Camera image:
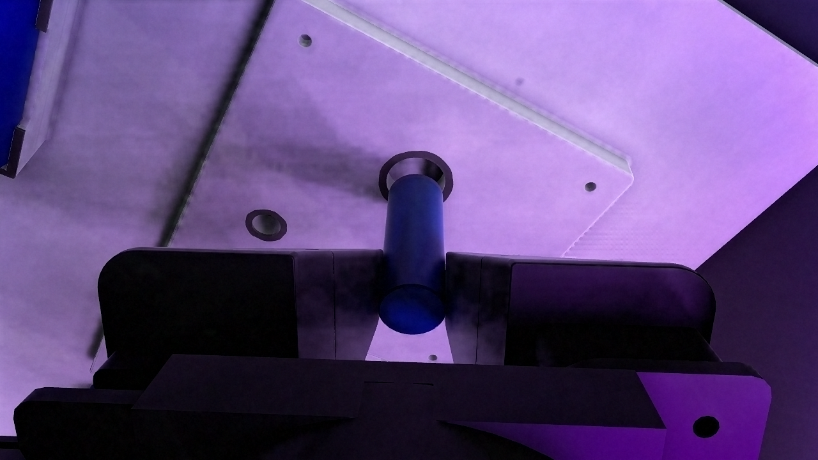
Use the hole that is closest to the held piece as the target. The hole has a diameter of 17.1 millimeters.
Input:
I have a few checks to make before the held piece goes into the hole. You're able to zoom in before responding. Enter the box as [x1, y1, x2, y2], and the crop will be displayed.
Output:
[300, 100, 560, 360]
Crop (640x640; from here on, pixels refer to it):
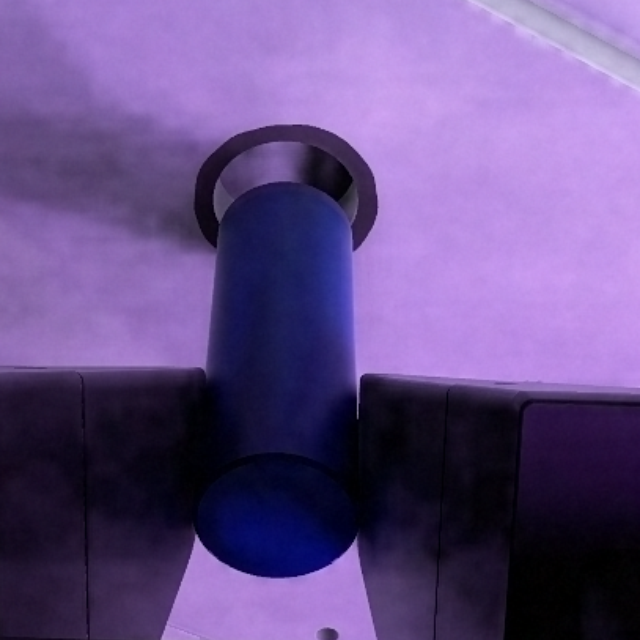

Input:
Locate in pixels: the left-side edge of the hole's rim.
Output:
(212, 200)

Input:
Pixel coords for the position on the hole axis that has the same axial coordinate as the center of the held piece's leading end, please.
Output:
(285, 218)

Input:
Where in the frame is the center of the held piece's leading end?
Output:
(285, 237)

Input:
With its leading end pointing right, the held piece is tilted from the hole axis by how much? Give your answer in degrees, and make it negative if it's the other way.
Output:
0

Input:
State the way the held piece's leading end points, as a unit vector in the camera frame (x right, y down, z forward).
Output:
[0.02, -0.58, 0.81]

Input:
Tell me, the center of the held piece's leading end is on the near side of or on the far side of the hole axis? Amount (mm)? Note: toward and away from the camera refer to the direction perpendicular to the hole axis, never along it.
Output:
3 mm to the far side

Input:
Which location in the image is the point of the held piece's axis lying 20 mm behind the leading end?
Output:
(282, 337)

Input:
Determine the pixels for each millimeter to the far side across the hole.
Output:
6.9

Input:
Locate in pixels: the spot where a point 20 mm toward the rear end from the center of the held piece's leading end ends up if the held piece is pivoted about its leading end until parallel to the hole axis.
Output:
(283, 349)

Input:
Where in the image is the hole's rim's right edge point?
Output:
(358, 203)

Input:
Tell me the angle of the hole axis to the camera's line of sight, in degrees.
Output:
36

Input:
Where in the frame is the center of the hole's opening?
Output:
(285, 201)

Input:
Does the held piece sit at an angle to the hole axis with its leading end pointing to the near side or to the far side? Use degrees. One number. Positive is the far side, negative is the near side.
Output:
+5

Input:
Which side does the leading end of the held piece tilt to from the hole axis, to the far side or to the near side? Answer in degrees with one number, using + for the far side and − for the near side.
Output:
+5

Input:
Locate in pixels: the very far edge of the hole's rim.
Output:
(284, 259)

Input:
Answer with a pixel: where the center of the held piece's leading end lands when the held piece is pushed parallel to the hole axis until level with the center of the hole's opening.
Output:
(285, 220)
